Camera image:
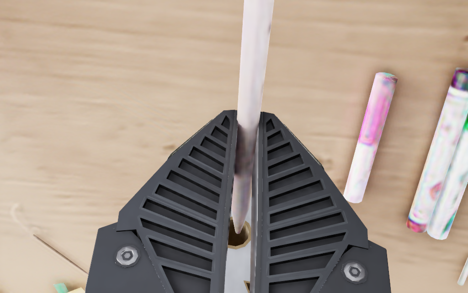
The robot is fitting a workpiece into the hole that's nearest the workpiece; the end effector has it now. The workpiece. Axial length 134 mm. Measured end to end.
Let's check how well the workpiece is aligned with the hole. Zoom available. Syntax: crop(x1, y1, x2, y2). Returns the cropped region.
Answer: crop(180, 170, 280, 270)
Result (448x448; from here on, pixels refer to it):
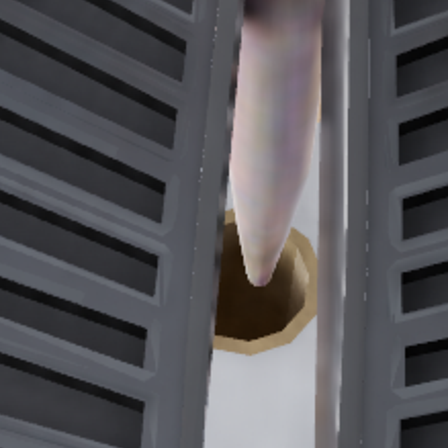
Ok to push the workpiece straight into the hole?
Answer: Yes. It's lined up and straight, so slide it straight in.
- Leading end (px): (259, 275)
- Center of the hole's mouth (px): (243, 279)
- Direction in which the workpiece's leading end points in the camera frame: [-0.03, 0.57, 0.82]
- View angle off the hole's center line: 25°
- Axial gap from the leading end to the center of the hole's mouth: 3 mm
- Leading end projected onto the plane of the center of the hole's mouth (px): (257, 292)
